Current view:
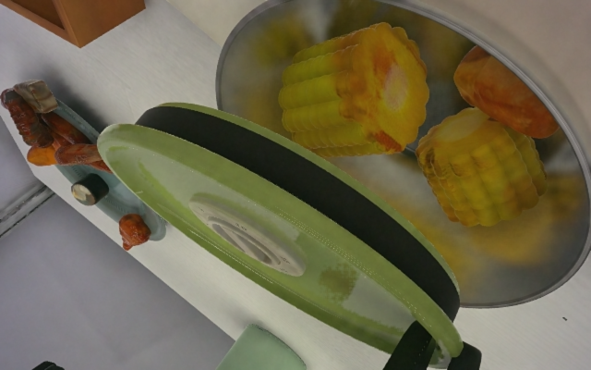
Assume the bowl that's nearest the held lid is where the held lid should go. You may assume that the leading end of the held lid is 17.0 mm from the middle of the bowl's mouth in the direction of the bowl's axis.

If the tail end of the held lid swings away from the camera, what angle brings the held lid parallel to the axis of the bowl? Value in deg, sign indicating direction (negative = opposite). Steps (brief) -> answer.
If it were straight, the held lid would be seen about 63° from end-on
It's seen about 75° from end-on
Its tail end leans 75 - 63 = 12° away from the camera, so its leading end points toward the camera
Answer: -12
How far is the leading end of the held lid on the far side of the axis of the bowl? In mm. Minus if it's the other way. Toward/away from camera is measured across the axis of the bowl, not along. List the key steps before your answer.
Leading end at (291, 220), bowl at (367, 181)
Gap along the axis ≈ 17.0 mm
Pushed straight in, it lands at (320, 185)
Its miss has a component of 31.9 px away from the camera
Scale that way ≈ 1.79 px/mm
Offset = 31.9 / 1.79 = 17.8 mm
Answer: +17.8
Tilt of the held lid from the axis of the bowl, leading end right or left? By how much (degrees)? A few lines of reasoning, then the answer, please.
Leading end at (291, 220)
10 mm back along its center line: (275, 247)
If it were straight, that would be at (273, 243)
The difference has a component of 3.8 px right
At about 3.27 px/mm, that's 3.8 / 3.27 = 1.2 mm
Its tail end leans asin(1.2 / 10) = 7° that way, so its leading end points left
Answer: Left, 7 degrees
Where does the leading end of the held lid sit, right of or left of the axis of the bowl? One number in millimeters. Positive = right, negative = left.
-11.0
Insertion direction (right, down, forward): [0.56, -0.65, 0.51]
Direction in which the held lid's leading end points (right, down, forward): [0.51, -0.79, 0.33]
